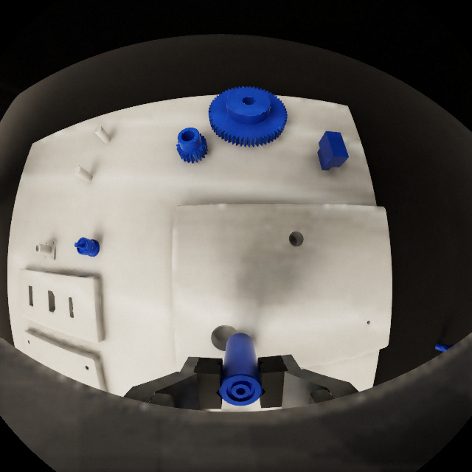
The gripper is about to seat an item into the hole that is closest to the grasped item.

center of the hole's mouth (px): (225, 338)
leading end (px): (240, 345)
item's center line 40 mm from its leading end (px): (240, 379)
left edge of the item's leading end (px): (226, 344)
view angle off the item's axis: 22.3°
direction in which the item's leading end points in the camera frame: [0.02, 0.14, 0.99]
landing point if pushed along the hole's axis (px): (240, 344)
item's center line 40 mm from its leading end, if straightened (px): (241, 378)
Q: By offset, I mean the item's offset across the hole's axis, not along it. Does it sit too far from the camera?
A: Yes.
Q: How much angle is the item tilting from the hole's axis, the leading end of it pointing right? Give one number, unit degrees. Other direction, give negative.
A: 0.6
